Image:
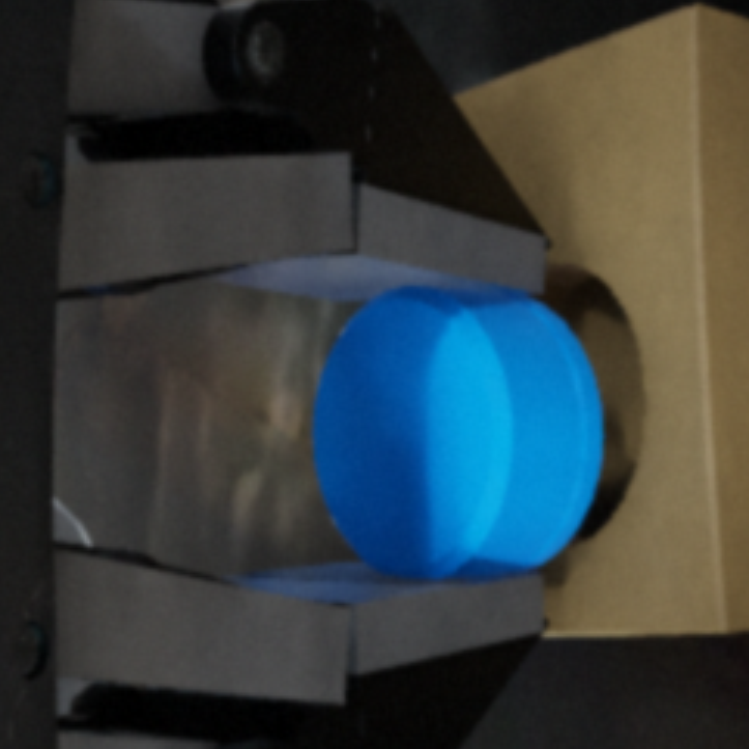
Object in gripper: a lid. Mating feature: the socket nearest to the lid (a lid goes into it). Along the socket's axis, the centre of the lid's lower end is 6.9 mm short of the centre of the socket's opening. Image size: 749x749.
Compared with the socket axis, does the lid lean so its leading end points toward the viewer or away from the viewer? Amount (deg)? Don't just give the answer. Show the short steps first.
If it were straight, the lid would be seen about 52° from end-on
It's seen about 43° from end-on
Its rear end leans 52 - 43 = 9° toward the viewer, so its leading end points away from the viewer
Final answer: 9° away

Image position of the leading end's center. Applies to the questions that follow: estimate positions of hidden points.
[499, 433]

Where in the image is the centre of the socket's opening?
[548, 406]

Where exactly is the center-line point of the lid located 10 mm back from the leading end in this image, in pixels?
[435, 434]

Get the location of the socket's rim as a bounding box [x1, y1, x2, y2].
[464, 262, 645, 549]

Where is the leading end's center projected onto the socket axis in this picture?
[500, 404]

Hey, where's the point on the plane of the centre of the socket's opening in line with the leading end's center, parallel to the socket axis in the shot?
[548, 434]
